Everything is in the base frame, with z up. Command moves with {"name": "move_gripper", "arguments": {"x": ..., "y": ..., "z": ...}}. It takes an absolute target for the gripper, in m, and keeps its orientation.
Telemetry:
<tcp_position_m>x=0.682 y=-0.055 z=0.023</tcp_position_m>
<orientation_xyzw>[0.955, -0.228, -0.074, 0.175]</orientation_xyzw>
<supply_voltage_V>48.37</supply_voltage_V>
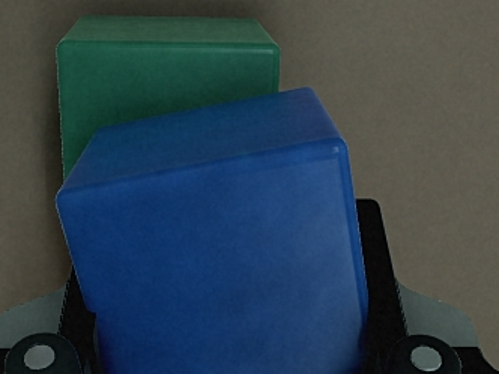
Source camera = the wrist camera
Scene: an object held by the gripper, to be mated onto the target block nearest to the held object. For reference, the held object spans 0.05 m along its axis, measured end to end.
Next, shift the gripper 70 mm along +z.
{"name": "move_gripper", "arguments": {"x": 0.682, "y": -0.055, "z": 0.093}}

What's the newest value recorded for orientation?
[0.955, -0.228, -0.074, 0.175]
